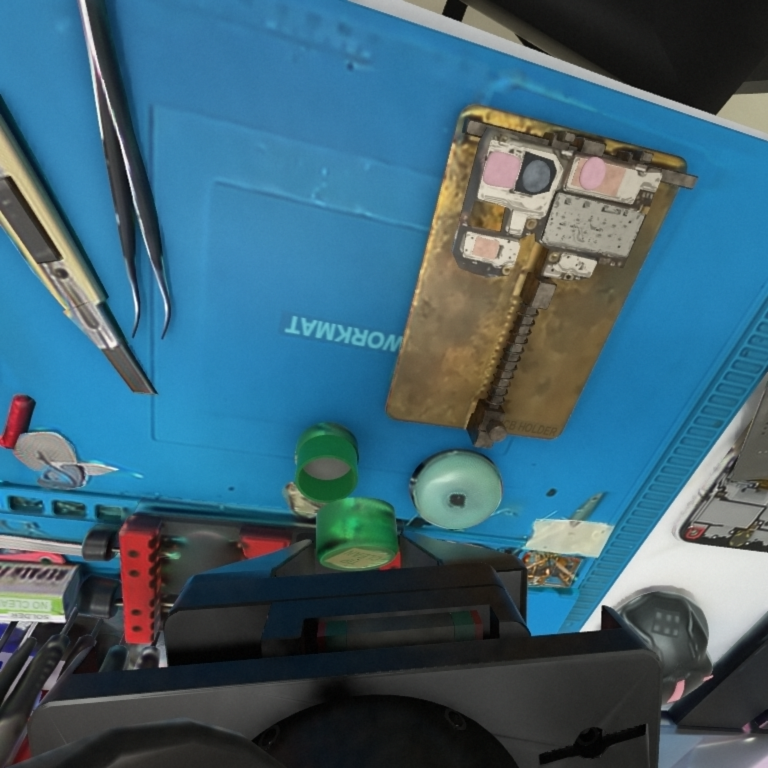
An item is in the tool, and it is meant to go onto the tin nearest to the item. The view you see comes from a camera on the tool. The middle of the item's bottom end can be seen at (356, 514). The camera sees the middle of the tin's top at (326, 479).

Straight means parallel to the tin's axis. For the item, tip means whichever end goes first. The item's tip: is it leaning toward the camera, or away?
toward

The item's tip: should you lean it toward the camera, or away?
away
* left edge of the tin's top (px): (294, 480)
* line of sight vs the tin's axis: 41°
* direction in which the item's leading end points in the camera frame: [-0.08, -0.78, 0.62]
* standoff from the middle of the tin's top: 20.9 mm
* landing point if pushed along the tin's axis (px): (354, 477)
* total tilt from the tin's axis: 21°
